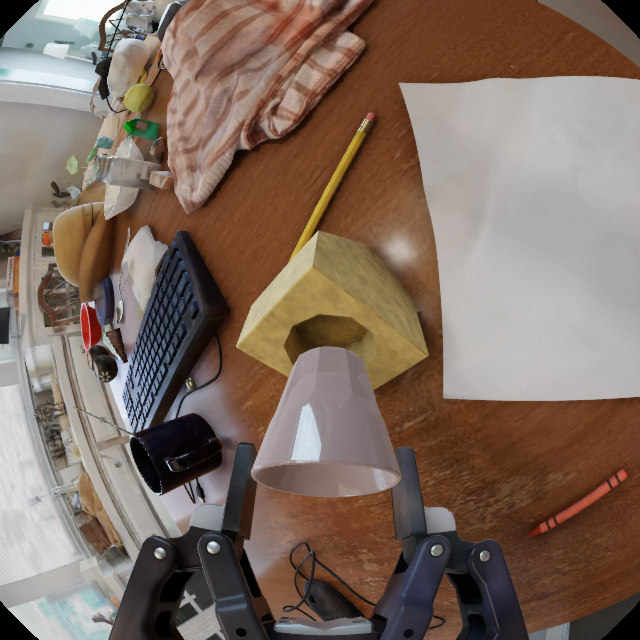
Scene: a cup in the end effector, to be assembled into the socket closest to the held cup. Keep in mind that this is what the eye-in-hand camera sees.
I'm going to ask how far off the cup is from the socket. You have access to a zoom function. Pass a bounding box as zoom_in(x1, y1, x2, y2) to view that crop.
zoom_in(200, 240, 480, 520)
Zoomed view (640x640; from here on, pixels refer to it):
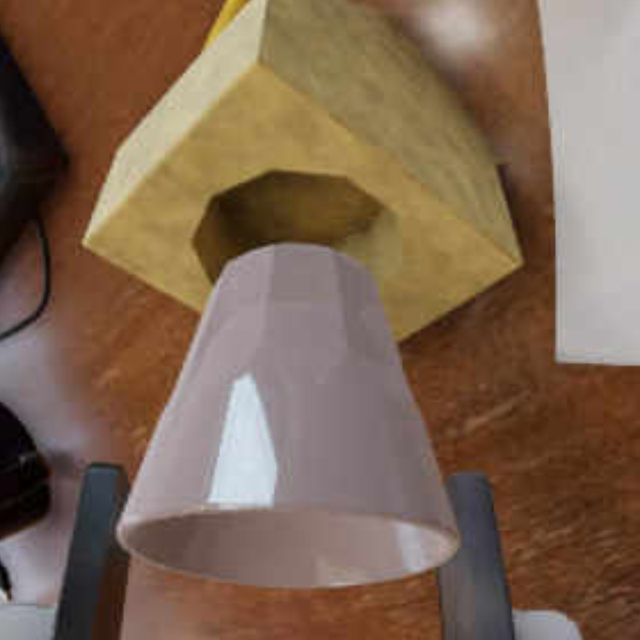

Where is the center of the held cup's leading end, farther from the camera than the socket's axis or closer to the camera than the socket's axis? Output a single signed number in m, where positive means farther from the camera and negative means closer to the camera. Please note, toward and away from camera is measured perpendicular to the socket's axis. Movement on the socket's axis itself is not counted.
0.0020

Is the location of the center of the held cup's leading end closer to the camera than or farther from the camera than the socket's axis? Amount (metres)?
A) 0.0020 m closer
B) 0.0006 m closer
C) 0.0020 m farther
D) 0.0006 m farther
C

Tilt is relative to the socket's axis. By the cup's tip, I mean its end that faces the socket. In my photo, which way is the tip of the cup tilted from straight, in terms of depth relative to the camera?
Toward the camera

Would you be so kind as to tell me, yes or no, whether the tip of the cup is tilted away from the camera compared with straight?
No
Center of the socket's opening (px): (297, 252)
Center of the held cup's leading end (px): (296, 293)
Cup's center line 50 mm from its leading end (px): (289, 519)
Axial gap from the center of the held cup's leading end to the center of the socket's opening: 0.0104 m
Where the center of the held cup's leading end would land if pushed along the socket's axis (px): (298, 258)
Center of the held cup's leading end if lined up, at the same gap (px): (296, 287)
